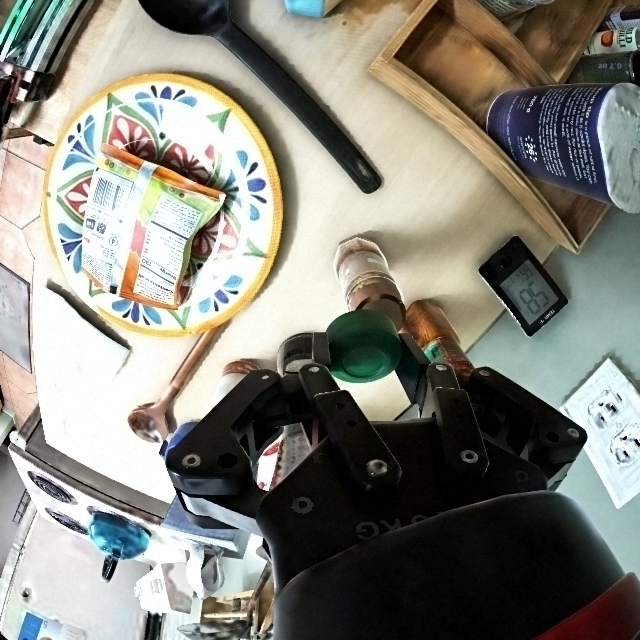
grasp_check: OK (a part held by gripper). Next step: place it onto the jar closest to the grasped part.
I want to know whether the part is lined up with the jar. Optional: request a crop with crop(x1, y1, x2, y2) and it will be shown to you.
crop(270, 240, 420, 390)
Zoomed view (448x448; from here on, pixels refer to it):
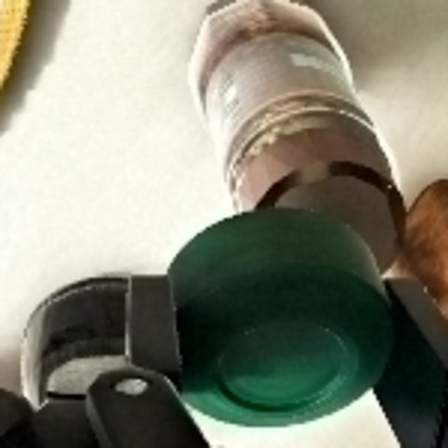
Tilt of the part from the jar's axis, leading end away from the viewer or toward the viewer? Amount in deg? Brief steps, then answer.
Leading end at [270, 291]
10 mm back along its center line: [276, 330]
If it were straight, that would be at [278, 324]
The difference has a component of 5.9 px away from the viewer
At about 4.45 px/mm, that's 5.9 / 4.45 = 1.3 mm
Its back end leans asin(1.3 / 10) = 7° that way, so its leading end points toward the viewer
Final answer: 7° toward
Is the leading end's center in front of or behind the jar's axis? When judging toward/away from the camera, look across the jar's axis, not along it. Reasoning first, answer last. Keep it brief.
Leading end at [270, 291], jar at [328, 236]
Gap along the axis ≈ 26.2 mm
Pushed straight on, it lands at [252, 219]
Its miss has a component of 39.3 px toward the viewer
Scale that way ≈ 4.01 px/mm
Offset = 39.3 / 4.01 = 9.8 mm
Final answer: in front
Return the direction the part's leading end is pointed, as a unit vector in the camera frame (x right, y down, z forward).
[-0.02, -0.65, 0.76]
